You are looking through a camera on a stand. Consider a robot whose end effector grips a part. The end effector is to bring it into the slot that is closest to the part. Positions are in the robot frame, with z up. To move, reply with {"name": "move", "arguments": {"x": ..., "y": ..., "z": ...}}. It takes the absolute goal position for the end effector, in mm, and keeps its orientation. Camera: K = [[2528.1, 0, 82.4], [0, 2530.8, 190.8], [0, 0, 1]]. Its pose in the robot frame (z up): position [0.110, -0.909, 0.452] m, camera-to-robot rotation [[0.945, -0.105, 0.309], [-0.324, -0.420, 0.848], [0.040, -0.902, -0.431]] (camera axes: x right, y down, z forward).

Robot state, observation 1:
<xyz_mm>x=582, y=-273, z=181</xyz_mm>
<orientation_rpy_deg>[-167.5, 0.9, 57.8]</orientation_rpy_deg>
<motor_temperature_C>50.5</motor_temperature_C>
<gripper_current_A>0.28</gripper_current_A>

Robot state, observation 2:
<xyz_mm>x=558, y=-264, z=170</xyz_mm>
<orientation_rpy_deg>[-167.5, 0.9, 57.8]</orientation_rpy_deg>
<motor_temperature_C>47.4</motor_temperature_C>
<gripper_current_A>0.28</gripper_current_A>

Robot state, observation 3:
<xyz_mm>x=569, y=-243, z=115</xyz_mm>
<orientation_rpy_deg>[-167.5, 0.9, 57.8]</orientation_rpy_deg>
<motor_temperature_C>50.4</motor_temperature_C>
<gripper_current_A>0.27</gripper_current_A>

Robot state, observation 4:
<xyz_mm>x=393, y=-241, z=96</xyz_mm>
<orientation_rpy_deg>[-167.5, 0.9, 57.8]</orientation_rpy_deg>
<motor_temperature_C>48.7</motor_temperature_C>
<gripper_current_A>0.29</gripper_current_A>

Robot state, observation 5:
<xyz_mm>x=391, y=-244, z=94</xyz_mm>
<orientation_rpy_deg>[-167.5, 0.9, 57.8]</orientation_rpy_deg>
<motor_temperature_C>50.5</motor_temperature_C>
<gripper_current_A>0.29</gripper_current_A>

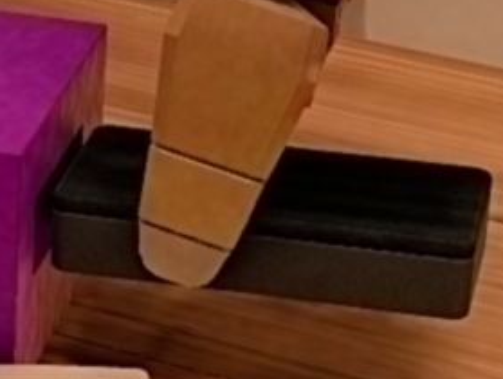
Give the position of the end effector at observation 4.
x=393, y=-241, z=96
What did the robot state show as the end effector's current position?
x=391, y=-244, z=94
